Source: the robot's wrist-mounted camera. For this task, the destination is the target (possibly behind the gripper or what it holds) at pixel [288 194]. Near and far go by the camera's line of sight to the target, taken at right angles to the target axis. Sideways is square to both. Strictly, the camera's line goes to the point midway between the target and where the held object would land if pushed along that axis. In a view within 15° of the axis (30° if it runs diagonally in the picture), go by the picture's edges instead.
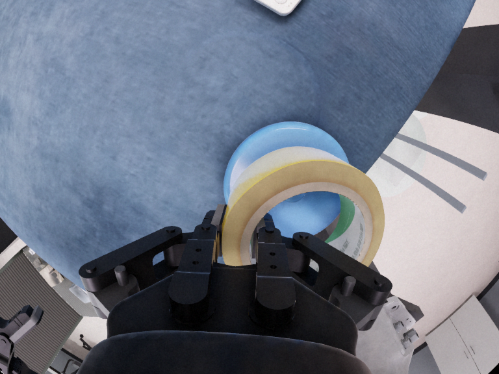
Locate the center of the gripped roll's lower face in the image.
x=295, y=213

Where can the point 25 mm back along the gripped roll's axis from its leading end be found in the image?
x=302, y=229

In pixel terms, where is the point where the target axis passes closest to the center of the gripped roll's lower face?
x=289, y=198

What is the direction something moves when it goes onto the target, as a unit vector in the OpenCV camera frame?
[0.01, -0.40, 0.91]

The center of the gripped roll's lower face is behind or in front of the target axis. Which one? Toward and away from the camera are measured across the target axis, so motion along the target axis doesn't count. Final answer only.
Behind

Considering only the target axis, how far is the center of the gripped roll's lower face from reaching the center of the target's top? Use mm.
6.3 mm

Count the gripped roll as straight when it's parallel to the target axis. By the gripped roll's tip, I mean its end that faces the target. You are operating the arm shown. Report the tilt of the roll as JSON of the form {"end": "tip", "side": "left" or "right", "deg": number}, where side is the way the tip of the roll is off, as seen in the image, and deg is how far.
{"end": "tip", "side": "left", "deg": 3}

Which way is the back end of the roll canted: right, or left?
It's canted right.

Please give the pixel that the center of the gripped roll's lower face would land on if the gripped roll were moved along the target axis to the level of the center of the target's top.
x=294, y=209

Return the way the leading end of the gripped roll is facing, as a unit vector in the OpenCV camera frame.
[-0.01, -0.34, 0.94]

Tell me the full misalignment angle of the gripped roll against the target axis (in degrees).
4°
